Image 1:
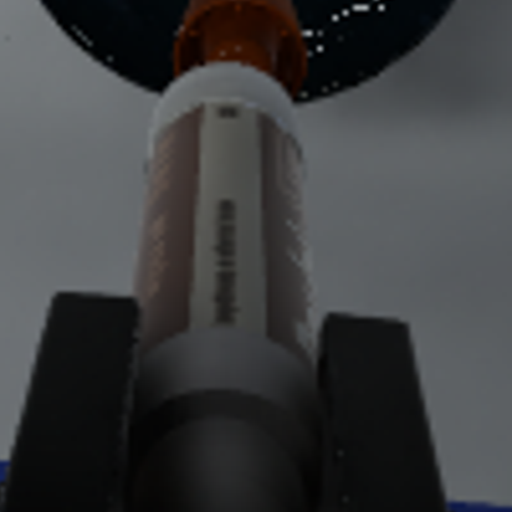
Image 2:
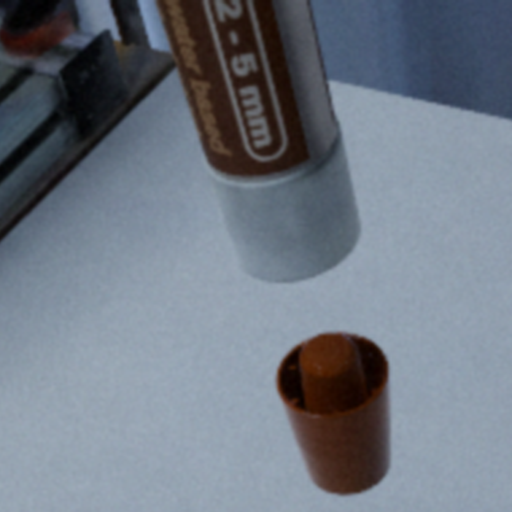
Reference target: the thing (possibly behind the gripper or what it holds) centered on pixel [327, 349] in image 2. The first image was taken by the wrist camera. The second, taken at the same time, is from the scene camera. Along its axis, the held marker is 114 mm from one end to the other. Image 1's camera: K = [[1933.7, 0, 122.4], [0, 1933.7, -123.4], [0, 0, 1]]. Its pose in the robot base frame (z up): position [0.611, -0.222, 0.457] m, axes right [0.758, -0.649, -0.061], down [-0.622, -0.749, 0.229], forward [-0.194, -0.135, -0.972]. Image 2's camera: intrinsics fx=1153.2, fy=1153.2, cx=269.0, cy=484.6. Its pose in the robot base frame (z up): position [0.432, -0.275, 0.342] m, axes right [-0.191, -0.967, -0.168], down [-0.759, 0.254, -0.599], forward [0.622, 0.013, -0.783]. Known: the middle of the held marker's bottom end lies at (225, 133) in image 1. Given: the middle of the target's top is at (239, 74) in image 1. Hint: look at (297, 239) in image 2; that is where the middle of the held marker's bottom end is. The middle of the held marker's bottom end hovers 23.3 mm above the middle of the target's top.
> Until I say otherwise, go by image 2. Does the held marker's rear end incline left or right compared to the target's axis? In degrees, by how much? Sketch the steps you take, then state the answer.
Leading end at (297, 239)
30 mm back along its center line: (244, 41)
If it were straight, that would be at (259, 44)
The difference has a component of 14.3 px left
At about 8.51 px/mm, that's 14.3 / 8.51 = 1.7 mm
Its rear end leans asin(1.7 / 30) = 3° that way, so its leading end points right
So: left, 3 deg
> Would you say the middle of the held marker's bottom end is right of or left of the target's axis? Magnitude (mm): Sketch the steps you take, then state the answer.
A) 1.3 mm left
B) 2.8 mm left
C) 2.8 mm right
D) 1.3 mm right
Leading end at (297, 239), target at (327, 349)
Gap along the axis ≈ 23.3 mm
Pushed straight on, it lands at (319, 355)
Its miss has a component of 8.5 px left
Scale that way ≈ 6.52 px/mm
Offset = 8.5 / 6.52 = 1.3 mm
So: A
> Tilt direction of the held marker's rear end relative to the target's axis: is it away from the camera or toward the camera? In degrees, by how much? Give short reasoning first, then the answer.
If it were straight, the held marker would be seen about 50° from end-on
It's seen about 53° from end-on
Its rear end leans 53 - 50 = 3° away from the camera, so its leading end points toward the camera
So: away, 3 deg
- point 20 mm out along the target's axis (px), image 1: (239, 127)
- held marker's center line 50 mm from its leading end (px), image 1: (223, 286)
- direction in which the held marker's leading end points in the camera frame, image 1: [0.06, -0.16, 0.99]
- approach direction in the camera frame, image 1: [0.06, -0.23, 0.97]
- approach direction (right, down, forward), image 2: [0.17, 0.60, 0.78]
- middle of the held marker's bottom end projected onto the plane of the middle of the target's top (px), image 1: (227, 70)
